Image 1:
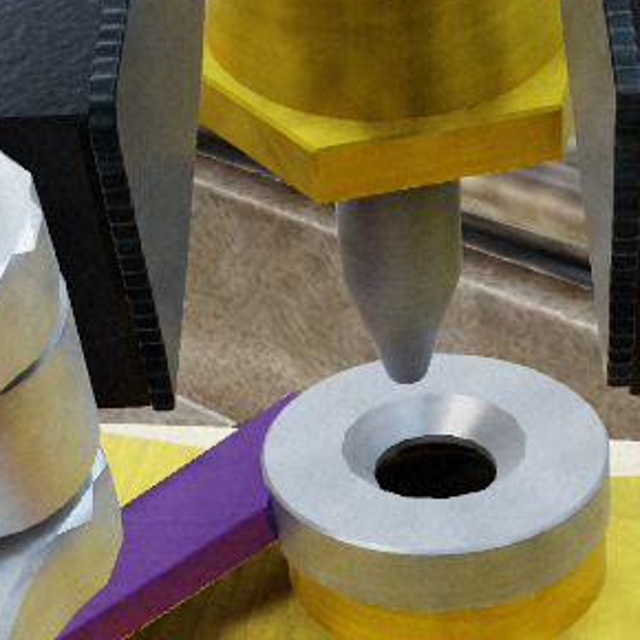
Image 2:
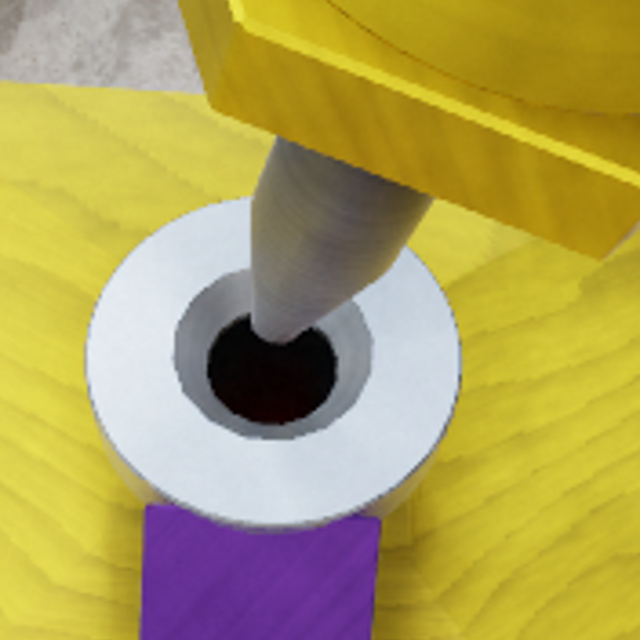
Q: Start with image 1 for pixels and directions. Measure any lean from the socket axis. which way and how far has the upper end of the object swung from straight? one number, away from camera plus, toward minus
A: -14°
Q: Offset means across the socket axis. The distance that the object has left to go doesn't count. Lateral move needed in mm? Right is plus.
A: 2 mm
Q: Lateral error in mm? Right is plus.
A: -2 mm
